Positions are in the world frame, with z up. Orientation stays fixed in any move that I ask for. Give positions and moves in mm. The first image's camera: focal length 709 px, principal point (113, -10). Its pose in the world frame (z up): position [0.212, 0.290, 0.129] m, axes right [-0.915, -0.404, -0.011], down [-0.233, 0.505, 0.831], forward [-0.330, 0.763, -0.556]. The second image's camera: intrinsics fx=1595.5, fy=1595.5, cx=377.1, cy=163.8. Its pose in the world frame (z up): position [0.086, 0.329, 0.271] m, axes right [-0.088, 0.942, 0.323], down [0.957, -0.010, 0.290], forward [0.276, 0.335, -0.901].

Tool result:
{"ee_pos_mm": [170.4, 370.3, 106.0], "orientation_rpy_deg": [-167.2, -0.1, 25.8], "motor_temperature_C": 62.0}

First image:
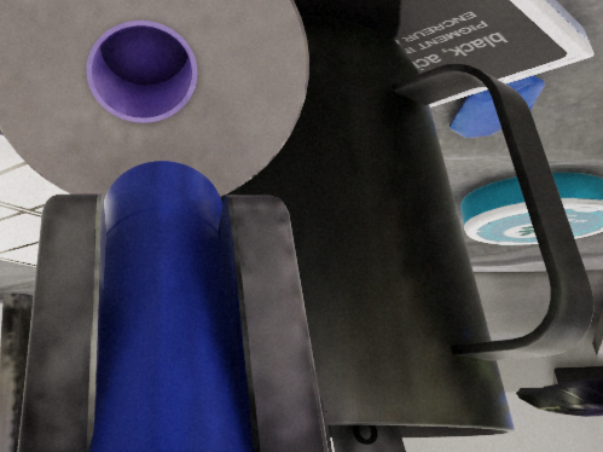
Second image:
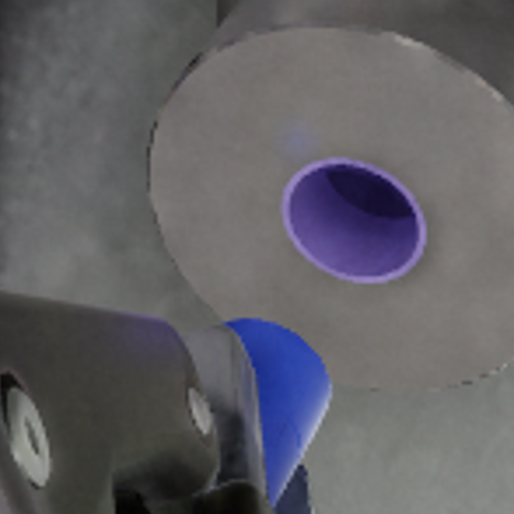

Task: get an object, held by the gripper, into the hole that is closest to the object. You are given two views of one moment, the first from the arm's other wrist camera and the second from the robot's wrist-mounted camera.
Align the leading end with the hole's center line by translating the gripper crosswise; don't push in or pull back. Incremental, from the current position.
[5.5, -0.1, -2.3]
